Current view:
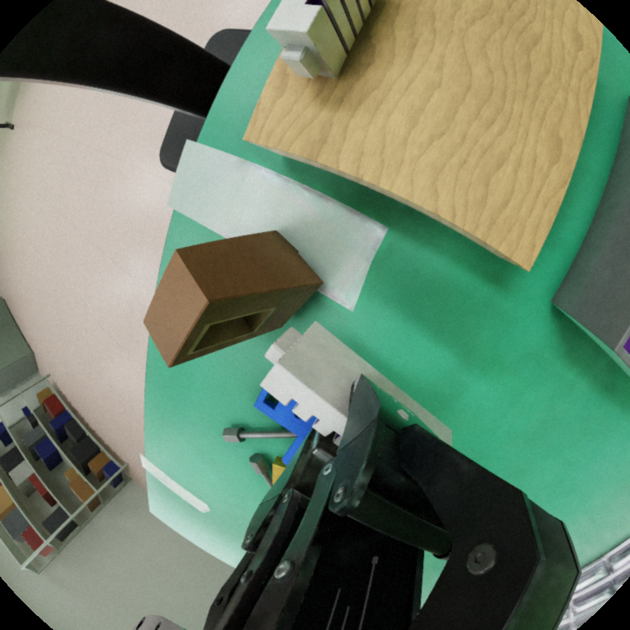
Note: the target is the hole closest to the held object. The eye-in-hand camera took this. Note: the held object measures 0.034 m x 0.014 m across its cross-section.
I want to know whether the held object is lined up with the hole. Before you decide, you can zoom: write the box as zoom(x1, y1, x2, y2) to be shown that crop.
zoom(110, 210, 370, 470)
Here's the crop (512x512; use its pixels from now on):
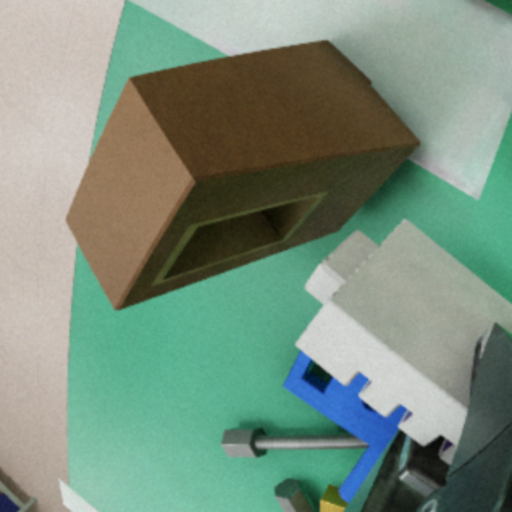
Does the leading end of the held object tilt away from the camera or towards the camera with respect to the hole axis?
Towards
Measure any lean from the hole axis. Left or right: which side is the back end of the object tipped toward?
Right
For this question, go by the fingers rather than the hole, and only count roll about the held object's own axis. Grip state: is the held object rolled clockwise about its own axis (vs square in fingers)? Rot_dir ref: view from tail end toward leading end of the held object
No
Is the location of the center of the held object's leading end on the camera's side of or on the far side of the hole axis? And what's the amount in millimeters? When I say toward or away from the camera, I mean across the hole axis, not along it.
Camera's side, 3.9 mm
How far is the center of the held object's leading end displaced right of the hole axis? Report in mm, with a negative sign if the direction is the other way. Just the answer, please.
+10.7
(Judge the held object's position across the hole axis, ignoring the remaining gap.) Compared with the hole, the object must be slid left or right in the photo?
Left
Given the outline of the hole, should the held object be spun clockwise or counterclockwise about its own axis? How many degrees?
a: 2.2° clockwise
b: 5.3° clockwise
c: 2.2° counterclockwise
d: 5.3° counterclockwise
b
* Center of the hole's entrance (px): x=246, y=234
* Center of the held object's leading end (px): x=330, y=257
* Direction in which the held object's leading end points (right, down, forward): [-0.78, -0.63, 0.06]
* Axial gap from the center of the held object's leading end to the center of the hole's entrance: 15.1 mm
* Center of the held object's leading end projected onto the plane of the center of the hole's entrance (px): x=285, y=197
